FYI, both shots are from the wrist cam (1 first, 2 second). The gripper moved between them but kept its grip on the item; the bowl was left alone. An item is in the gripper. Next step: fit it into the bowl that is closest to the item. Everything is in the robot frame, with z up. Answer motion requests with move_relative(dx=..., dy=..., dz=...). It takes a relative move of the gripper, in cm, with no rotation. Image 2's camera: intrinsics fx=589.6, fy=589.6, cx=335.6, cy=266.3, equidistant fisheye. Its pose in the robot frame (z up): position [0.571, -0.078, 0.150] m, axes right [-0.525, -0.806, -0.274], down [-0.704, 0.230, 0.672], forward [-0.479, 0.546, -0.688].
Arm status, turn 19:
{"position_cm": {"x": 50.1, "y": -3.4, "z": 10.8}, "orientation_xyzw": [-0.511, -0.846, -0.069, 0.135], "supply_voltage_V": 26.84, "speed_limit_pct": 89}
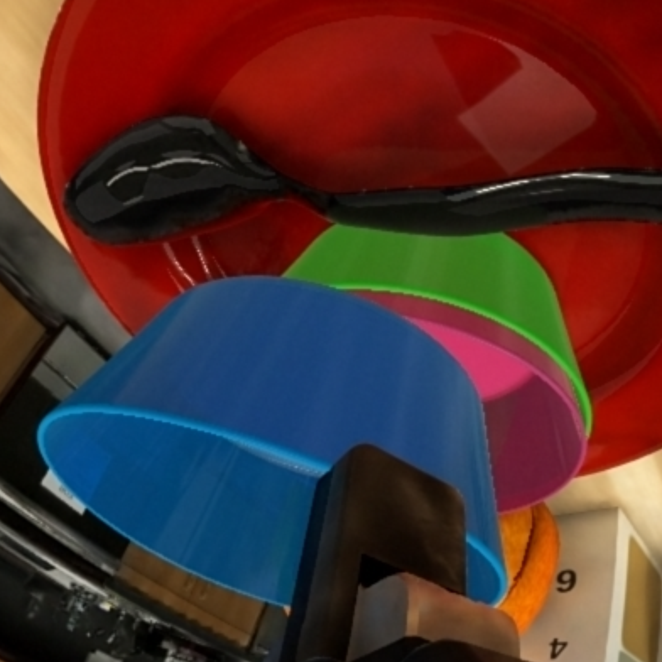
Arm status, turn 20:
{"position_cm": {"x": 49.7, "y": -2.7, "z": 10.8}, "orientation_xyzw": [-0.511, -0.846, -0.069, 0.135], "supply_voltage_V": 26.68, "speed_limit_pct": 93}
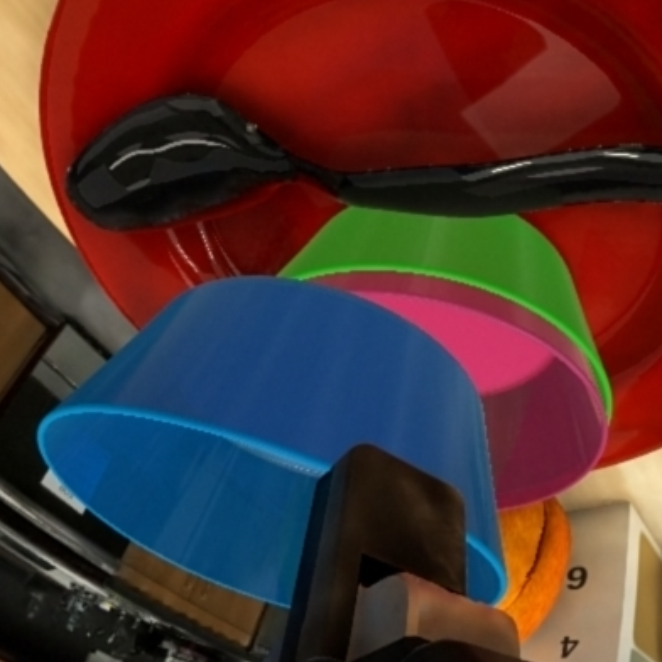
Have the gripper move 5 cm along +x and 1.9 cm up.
move_relative(dx=5.0, dy=0.0, dz=1.9)
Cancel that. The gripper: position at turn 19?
{"x": 50.1, "y": -3.4, "z": 10.8}
